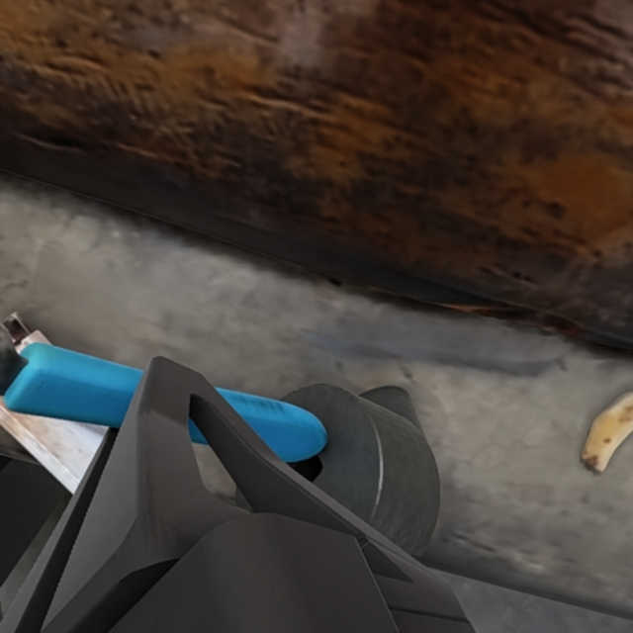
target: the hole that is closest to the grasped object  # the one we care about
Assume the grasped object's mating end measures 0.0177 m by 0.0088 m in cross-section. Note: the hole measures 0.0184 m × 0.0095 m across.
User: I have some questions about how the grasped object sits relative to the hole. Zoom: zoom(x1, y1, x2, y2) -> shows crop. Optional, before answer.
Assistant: zoom(200, 330, 390, 520)
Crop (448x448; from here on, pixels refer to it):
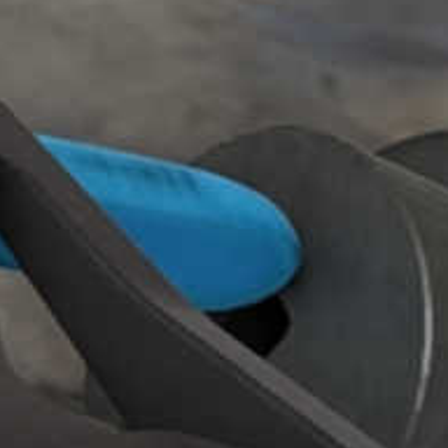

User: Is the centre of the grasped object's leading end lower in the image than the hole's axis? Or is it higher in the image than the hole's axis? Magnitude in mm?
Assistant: Higher, 12 mm
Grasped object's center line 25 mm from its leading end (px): (159, 235)
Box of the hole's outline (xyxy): [191, 280, 289, 411]
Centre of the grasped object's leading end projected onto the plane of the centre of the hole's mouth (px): (282, 263)

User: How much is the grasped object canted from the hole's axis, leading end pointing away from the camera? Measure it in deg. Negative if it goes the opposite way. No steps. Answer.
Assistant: 7

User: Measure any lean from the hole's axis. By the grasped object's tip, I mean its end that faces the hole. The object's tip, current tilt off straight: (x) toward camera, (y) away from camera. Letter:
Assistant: y
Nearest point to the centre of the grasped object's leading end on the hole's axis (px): (232, 344)
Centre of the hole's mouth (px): (238, 345)
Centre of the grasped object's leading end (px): (276, 260)

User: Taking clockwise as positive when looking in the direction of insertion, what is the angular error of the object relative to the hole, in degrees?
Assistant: 4°

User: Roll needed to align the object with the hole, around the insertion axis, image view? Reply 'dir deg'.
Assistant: ccw 4

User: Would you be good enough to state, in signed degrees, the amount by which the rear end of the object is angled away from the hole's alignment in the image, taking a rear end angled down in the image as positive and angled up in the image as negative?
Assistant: +5°

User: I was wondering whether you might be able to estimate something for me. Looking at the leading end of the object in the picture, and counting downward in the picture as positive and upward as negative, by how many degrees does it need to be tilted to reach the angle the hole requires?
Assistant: +5°

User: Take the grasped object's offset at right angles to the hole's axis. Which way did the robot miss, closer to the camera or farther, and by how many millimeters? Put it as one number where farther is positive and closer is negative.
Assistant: -3 mm
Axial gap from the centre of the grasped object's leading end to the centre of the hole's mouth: 1 mm
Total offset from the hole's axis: 13 mm
